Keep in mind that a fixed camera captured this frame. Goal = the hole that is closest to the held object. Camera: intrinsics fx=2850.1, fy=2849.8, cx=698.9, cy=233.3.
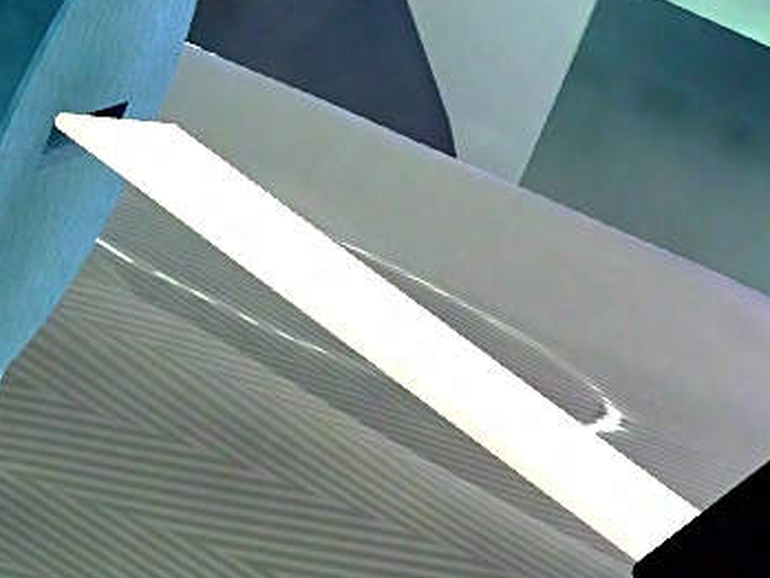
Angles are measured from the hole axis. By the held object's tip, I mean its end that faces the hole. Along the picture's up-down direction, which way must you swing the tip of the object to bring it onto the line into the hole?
Downward
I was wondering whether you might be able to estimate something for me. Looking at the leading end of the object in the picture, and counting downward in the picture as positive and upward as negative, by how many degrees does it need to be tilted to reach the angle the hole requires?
+11°
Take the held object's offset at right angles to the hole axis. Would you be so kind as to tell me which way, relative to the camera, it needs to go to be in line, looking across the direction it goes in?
Away from the camera
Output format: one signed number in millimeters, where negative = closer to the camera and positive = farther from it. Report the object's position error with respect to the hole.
-4
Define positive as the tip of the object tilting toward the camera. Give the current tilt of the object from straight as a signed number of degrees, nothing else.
-13
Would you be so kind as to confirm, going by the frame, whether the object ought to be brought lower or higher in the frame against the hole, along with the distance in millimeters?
Lower, 3 mm
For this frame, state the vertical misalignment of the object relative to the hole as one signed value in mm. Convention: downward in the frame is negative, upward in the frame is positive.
+3 mm
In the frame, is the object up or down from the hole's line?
It's up from the line in the frame.
